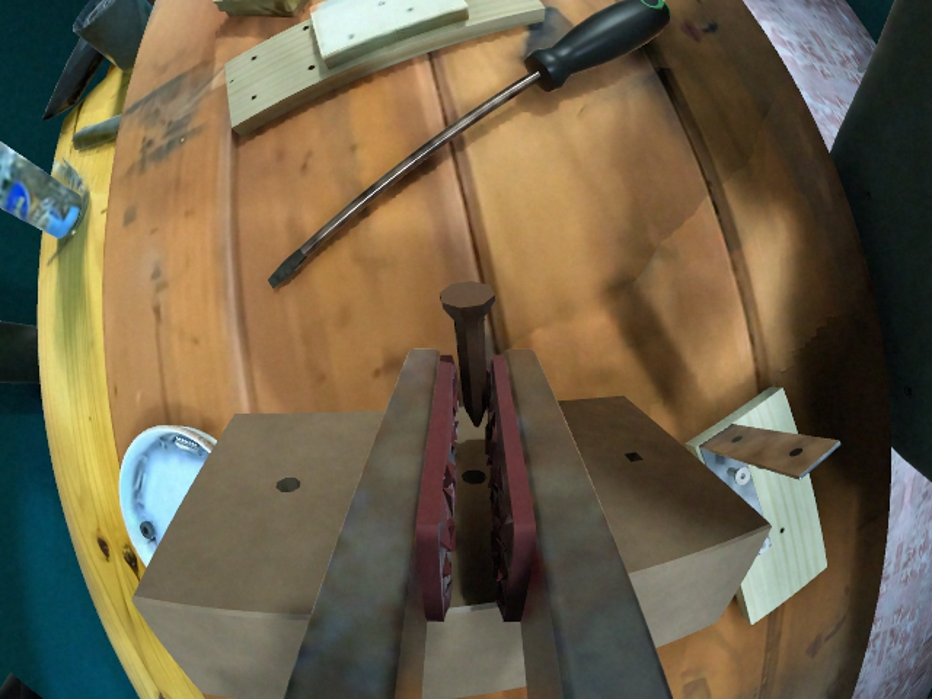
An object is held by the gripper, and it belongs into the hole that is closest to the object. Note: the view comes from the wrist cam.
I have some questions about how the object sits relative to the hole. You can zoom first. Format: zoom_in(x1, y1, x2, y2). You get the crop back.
zoom_in(320, 200, 620, 500)
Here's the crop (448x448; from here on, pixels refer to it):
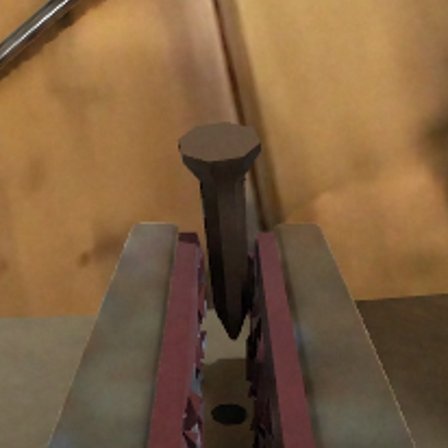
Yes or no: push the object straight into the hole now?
No. Tilt the object's rear end 5° to the right and 17° further from the camera, pivoting on its leading end. Then push it straight in.
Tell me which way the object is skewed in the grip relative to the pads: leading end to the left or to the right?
right
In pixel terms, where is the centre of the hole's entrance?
(229, 414)
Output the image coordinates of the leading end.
(234, 337)
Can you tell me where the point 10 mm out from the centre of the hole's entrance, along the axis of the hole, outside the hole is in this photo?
(233, 350)
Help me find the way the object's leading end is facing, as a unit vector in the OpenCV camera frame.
[0.07, 0.81, 0.58]
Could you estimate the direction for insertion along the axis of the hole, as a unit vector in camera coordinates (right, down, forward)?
[-0.03, 0.95, 0.32]
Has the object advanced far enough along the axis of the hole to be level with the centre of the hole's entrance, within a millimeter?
no
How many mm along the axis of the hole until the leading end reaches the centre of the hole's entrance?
12 mm
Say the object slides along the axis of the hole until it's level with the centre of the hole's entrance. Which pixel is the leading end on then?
(230, 414)
